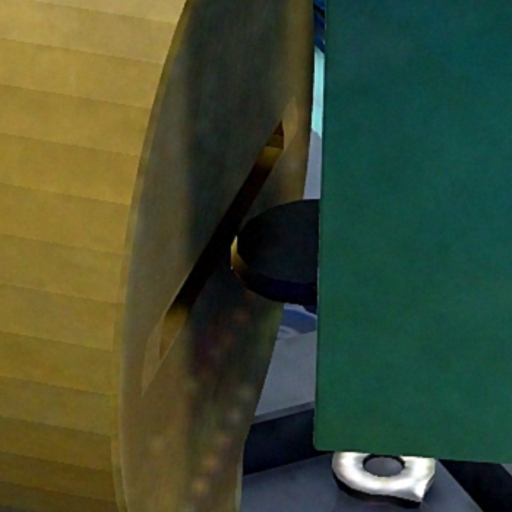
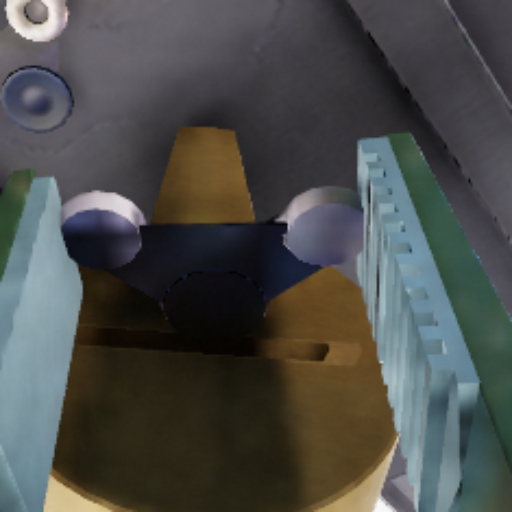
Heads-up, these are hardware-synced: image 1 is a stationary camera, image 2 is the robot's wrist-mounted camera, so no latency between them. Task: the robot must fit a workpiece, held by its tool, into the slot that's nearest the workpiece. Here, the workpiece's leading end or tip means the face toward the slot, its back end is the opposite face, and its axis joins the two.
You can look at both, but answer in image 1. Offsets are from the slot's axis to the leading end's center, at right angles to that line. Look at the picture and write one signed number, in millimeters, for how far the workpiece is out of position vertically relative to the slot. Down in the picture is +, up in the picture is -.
+1 mm
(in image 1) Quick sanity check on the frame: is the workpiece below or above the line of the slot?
Below
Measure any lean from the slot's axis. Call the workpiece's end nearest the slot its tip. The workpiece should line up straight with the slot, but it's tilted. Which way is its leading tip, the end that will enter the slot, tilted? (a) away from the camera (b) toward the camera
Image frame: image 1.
b
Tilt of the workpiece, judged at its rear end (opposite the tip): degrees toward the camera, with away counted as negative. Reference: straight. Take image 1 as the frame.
-2°
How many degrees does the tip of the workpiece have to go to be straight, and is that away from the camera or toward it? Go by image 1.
2°, away from the camera
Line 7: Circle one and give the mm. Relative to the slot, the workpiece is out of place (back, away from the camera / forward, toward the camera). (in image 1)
Forward, toward the camera, 2 mm
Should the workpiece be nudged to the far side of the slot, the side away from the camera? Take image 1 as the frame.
Yes
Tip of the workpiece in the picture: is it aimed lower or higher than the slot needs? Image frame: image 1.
lower
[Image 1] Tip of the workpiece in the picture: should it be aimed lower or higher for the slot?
higher
